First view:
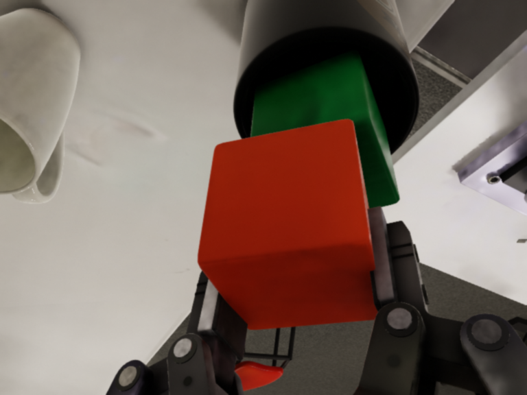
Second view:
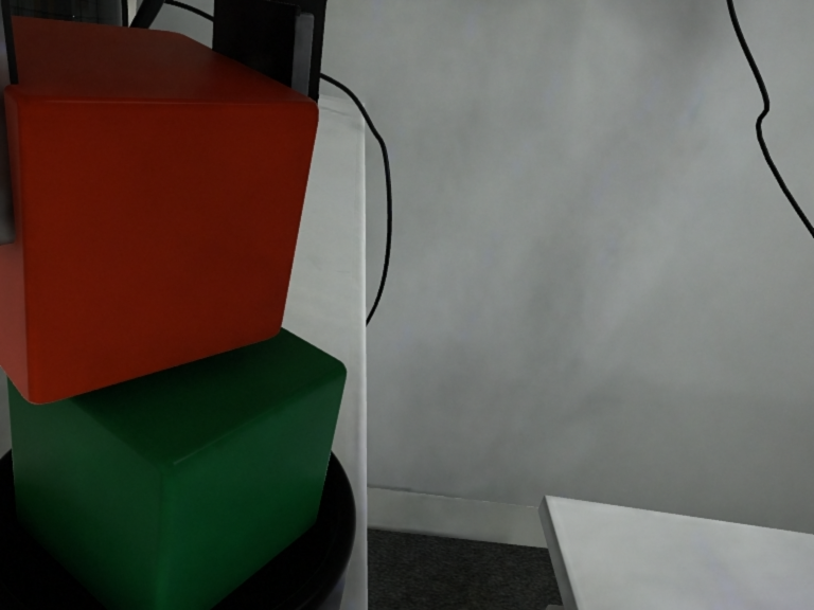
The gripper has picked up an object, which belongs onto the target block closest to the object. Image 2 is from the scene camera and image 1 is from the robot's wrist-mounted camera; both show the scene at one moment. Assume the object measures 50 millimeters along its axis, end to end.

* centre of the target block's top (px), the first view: (327, 182)
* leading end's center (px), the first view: (296, 176)
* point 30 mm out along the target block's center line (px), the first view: (330, 241)
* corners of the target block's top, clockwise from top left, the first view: (246, 159), (370, 119), (401, 203), (294, 230)
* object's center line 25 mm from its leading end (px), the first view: (297, 228)
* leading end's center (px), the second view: (112, 306)
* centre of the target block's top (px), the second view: (188, 352)
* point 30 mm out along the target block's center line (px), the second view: (197, 219)
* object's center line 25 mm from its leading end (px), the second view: (116, 192)
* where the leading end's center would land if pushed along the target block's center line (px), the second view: (112, 334)
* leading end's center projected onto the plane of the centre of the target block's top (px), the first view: (296, 164)
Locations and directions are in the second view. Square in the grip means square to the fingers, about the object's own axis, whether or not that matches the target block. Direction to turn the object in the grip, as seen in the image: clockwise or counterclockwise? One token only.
counterclockwise
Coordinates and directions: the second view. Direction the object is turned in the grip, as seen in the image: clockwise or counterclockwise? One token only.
clockwise
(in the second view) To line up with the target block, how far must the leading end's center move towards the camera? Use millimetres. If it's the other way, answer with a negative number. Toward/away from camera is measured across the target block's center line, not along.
6.6
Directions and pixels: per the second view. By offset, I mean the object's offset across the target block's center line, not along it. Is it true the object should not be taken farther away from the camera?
Yes
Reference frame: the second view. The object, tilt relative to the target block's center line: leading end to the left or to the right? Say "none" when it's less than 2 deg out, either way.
none
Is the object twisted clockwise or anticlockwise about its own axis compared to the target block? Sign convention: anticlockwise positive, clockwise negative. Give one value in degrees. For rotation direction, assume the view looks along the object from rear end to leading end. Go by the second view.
-9.2
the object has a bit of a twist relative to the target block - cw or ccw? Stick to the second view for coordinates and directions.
cw
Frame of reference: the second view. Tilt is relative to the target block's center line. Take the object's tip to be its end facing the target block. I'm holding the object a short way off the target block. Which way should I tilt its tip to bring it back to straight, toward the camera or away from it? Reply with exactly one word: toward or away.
toward
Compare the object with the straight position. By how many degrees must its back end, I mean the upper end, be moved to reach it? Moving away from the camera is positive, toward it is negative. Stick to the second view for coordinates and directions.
+1.7°
